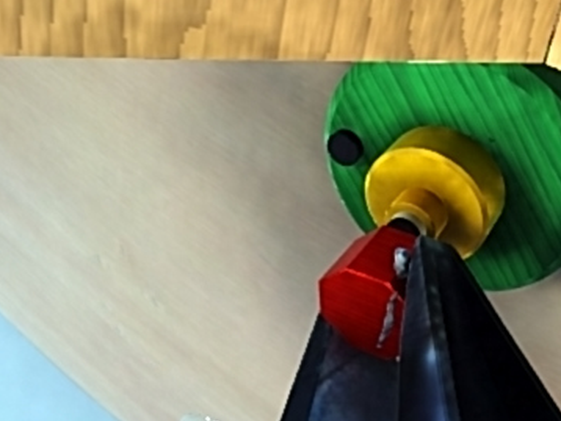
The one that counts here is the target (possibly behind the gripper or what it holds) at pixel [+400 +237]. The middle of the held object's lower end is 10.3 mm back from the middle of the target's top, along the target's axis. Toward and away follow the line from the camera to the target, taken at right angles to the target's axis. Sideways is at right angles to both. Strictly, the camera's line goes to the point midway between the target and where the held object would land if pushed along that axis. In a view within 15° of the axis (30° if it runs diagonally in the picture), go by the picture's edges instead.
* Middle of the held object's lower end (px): [402, 270]
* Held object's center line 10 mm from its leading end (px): [378, 301]
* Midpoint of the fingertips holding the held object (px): [392, 269]
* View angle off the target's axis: 44.6°
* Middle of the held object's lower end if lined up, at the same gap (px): [377, 265]
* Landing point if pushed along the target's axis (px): [424, 241]

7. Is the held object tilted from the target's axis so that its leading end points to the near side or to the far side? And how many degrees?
Near side, 0.6°

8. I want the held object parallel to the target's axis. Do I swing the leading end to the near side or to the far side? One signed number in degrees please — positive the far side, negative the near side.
0.6

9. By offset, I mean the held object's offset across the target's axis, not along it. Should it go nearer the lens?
No

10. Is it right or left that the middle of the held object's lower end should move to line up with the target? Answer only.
Left
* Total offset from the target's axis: 5.5 mm
